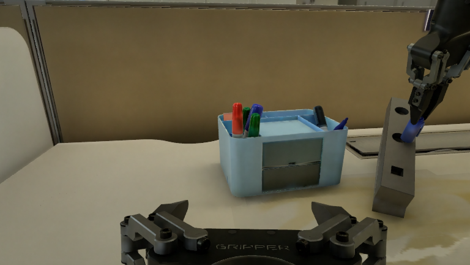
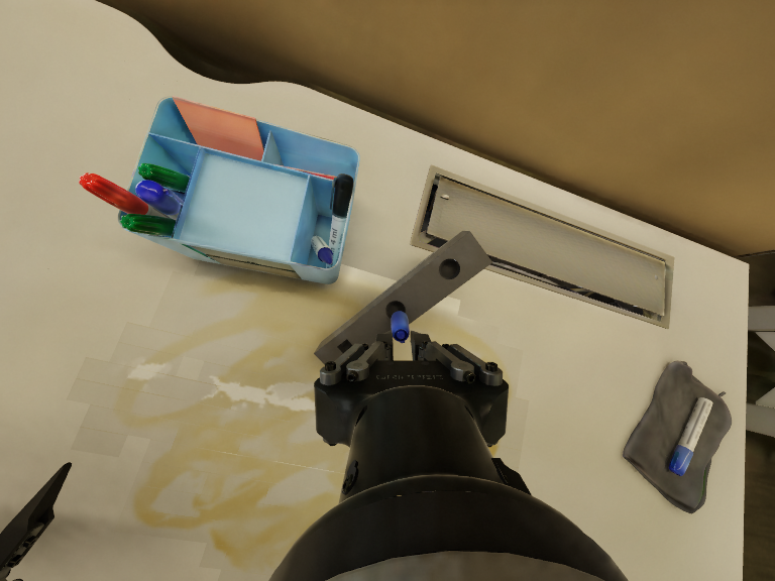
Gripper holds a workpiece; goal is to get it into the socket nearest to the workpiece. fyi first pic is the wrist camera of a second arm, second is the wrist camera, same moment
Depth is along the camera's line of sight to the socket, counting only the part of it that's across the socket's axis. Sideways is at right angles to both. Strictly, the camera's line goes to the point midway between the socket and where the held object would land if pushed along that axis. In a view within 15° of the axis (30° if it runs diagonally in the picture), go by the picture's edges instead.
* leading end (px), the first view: [406, 139]
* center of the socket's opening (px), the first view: [399, 137]
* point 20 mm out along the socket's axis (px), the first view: [404, 128]
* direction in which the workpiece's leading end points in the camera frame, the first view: [0.05, 0.73, 0.68]
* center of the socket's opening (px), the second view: [395, 310]
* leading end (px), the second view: [399, 318]
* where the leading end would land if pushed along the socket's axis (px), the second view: [399, 317]
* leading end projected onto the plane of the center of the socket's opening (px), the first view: [406, 140]
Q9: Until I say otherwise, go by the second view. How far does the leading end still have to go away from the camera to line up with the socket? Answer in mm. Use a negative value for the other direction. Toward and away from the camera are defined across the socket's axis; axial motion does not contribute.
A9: -9
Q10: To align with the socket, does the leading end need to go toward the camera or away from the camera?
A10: toward
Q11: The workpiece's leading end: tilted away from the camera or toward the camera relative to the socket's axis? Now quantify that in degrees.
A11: 0 degrees
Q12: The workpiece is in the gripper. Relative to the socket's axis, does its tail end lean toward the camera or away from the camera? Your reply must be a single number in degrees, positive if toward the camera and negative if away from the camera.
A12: 0
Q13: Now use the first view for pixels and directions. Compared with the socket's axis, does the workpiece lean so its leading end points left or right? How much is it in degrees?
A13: 0 degrees
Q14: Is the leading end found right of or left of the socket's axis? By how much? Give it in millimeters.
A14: right, 10 mm
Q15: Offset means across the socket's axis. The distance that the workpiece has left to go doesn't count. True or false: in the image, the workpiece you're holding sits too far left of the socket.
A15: False
